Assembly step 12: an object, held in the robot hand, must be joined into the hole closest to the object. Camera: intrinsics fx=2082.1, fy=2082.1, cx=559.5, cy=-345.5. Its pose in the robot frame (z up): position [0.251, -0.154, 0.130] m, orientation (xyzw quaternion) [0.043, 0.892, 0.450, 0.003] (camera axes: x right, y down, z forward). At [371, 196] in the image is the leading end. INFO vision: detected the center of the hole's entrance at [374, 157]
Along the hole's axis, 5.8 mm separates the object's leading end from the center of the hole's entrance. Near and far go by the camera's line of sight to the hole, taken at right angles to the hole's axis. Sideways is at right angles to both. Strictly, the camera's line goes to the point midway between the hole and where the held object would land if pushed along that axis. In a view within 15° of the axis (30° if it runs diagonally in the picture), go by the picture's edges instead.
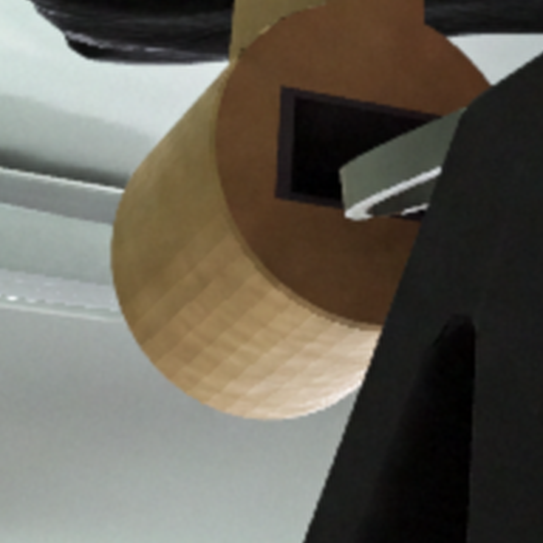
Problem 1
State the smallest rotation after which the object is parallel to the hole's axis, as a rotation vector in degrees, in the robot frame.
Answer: [9, -5, -1]
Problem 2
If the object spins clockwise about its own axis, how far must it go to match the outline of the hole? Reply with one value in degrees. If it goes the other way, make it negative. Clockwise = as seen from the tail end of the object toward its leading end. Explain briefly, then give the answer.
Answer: Across its leading end, its midline runs from [369, 176] to [374, 217]
Matched to the hole, that would run from [373, 176] to [369, 217]
So it's rolled about 13° counterclockwise
Answer: 13
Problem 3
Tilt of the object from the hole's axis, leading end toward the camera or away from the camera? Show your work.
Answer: If it were straight, the object would be seen about 32° from end-on
It's seen about 24° from end-on
Its tail end leans 32 - 24 = 8° toward the camera, so its leading end points away from the camera
Answer: Away
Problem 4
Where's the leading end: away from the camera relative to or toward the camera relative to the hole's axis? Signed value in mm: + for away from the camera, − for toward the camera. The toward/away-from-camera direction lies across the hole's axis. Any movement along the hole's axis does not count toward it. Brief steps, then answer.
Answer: Leading end at [371, 196], hole at [374, 157]
Gap along the axis ≈ 5.8 mm
Pushed straight in, it lands at [339, 224]
Its miss has a component of 69.7 px toward the camera
Scale that way ≈ 11.88 px/mm
Offset = 69.7 / 11.88 = 5.9 mm
Answer: -5.9
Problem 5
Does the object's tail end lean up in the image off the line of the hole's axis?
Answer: No
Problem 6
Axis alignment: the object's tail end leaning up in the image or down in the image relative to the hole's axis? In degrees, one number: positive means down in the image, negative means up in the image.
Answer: 6
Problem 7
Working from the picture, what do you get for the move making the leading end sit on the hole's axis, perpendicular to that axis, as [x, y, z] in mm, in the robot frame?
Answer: [-2.2, 1.4, -5.6]
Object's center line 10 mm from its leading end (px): [427, 169]
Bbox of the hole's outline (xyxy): [290, 96, 453, 218]
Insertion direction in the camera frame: [-0.47, 0.54, 0.70]
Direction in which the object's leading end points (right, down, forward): [-0.45, 0.39, 0.80]
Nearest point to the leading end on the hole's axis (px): [406, 128]
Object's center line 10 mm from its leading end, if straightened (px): [431, 144]
